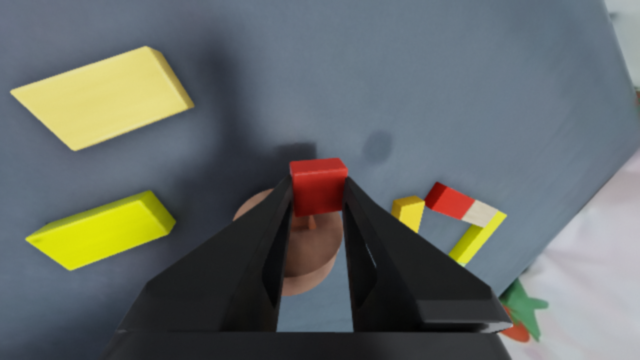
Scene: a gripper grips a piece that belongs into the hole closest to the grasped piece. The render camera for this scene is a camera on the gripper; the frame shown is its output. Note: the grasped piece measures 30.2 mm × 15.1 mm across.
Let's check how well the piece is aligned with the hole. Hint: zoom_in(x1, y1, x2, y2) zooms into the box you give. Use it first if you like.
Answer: zoom_in(200, 90, 380, 270)
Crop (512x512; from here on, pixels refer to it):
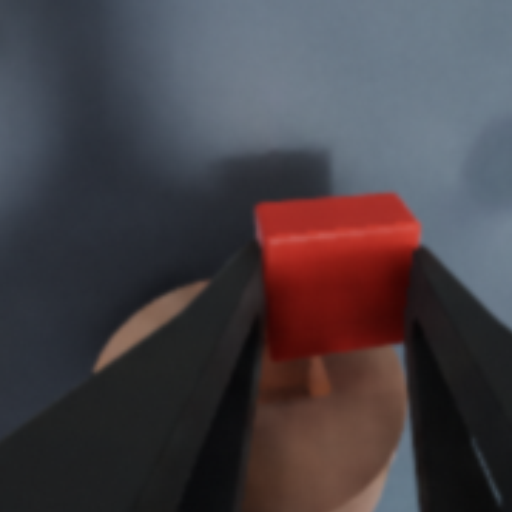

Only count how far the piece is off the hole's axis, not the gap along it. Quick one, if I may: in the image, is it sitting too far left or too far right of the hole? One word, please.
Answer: right

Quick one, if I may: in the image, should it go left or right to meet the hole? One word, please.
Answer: left

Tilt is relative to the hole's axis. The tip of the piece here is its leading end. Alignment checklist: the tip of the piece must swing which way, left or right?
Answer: left

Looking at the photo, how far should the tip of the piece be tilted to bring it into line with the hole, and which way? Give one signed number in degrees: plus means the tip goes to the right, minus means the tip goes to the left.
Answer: -6°

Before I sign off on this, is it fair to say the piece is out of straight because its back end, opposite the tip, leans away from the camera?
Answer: Yes

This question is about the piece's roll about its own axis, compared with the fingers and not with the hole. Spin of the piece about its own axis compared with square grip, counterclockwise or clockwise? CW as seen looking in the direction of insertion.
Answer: counterclockwise

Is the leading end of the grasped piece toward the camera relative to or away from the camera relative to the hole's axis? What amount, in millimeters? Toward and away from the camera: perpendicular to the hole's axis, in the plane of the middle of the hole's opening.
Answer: away, 2 mm

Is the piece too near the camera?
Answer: No
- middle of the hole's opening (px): x=255, y=373
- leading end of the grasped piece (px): x=332, y=332
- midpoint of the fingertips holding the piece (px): x=336, y=265
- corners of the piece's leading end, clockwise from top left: x=261, y=320, x=386, y=304, x=408, y=345, x=270, y=366
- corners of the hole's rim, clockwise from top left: x=181, y=353, x=314, y=338, x=332, y=393, x=185, y=416
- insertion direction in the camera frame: [-0.13, 0.78, 0.61]
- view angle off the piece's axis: 50 degrees
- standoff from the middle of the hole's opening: 14 mm
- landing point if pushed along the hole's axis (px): x=325, y=373
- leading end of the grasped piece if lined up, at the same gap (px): x=258, y=331
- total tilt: 8 degrees
